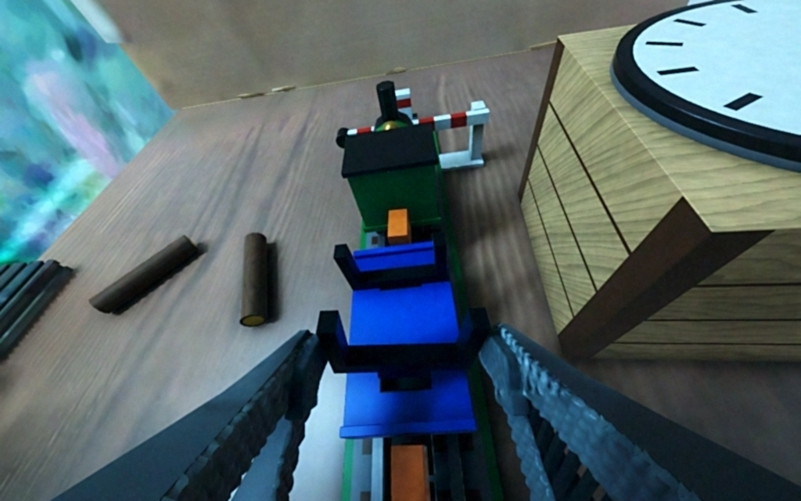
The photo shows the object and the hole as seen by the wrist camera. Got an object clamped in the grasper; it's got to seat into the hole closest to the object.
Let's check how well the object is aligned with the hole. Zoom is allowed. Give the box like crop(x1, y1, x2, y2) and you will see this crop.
crop(350, 300, 450, 400)
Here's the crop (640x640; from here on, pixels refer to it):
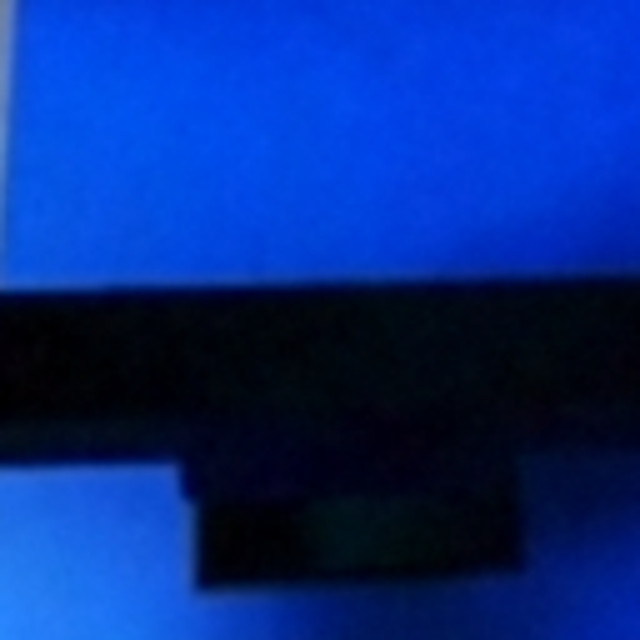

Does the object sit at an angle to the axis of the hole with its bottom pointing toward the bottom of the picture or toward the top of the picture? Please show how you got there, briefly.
Bottom at (334, 448)
30 mm back along its center line: (343, 244)
If it were straight, that would be at (253, 311)
The difference has a component of 66.7 px toward the top of the picture
At about 18.62 px/mm, that's 66.7 / 18.62 = 3.6 mm
Its upper end leans asin(3.6 / 30) = 7° that way, so its bottom points toward the bottom of the picture
Answer: Down

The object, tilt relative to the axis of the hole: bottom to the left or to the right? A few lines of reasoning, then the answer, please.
Bottom at (334, 448)
30 mm back along its center line: (343, 244)
If it were straight, that would be at (253, 311)
The difference has a component of 87.5 px to the right
At about 18.32 px/mm, that's 87.5 / 18.32 = 4.8 mm
Its upper end leans asin(4.8 / 30) = 9° that way, so its bottom points to the left
Answer: Left
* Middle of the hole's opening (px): (353, 494)
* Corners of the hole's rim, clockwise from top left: (205, 435), (496, 411), (510, 557), (205, 580)

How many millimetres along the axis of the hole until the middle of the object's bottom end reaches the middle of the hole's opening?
Unclear from nearly end-on: probably 9 to 24 mm. A look from the side would settle it.
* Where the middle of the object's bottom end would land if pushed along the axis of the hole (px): (357, 488)
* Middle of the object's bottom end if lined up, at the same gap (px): (329, 455)
